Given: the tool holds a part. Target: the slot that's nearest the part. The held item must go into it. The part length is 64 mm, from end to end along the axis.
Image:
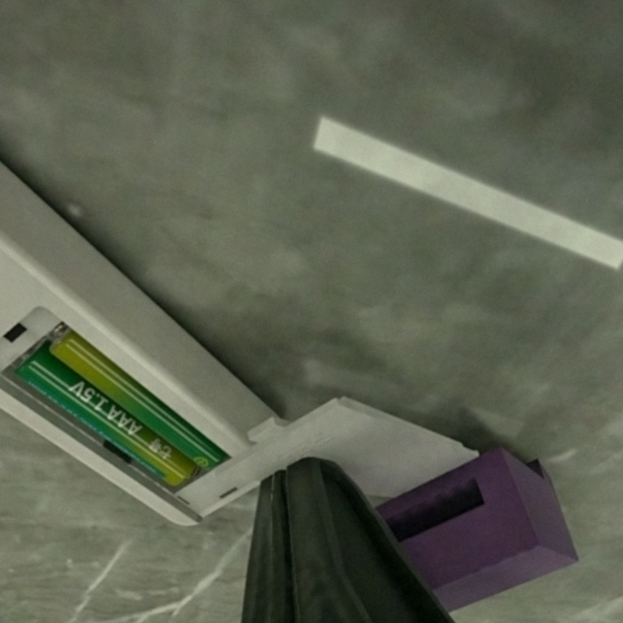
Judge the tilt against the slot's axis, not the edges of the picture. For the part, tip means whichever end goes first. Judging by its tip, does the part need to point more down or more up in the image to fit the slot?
down
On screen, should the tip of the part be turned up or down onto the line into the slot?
down
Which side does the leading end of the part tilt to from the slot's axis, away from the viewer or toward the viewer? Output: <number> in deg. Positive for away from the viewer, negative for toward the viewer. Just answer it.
6
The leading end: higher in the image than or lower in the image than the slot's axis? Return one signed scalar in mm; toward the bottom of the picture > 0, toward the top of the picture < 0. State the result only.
-9.4
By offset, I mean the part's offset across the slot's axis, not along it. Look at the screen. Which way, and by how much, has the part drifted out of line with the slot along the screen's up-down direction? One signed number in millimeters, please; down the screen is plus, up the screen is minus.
-9.4 mm
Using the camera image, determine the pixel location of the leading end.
(436, 474)
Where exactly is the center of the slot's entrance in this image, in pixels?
(428, 514)
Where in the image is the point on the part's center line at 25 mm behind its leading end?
(387, 463)
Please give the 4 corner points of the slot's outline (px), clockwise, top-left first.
(376, 523), (475, 476), (485, 503), (384, 549)
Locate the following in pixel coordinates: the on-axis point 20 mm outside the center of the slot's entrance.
(386, 499)
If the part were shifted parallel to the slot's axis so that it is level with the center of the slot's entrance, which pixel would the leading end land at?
(439, 476)
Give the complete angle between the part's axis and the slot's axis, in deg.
8
